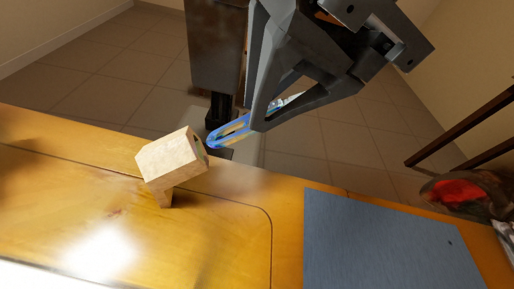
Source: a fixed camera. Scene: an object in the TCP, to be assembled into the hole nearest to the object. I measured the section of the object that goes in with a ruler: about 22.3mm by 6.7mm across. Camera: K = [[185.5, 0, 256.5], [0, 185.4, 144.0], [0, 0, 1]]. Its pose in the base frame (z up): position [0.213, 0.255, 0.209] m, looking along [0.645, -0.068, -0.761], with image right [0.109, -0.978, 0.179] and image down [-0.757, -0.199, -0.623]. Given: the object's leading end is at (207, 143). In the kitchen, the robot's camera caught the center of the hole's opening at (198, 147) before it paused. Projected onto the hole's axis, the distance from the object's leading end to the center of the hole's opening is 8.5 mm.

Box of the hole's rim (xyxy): [193, 134, 204, 161]
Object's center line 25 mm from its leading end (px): (230, 132)
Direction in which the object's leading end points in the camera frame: [-0.90, 0.39, 0.17]
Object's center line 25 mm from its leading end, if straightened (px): (231, 132)
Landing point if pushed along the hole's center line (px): (198, 147)
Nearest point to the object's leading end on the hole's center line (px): (207, 143)

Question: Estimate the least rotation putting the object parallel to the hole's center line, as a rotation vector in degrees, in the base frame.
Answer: [6, 6, 6]

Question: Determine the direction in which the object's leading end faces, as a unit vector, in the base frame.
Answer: [-0.29, 0.79, -0.53]

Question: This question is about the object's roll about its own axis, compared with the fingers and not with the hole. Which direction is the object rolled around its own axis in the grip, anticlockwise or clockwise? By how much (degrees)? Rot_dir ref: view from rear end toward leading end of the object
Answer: 1 degree clockwise

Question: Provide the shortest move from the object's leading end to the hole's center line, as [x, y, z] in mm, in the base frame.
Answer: [-0.1, 0.0, 0.2]

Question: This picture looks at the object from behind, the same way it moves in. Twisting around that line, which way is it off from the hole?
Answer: Clockwise.

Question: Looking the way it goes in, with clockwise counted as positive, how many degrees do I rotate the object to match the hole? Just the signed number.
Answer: -9

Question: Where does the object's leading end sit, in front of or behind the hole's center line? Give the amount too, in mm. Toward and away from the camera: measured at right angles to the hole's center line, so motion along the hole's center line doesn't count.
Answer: Can't tell exactly from this view: somewhere between 5.0 mm in front and 9.0 mm behind. A closer look or another angle would help.

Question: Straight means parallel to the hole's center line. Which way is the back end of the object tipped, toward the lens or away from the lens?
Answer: Toward the lens

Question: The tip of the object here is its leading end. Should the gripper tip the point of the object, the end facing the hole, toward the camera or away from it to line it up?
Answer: Toward the camera
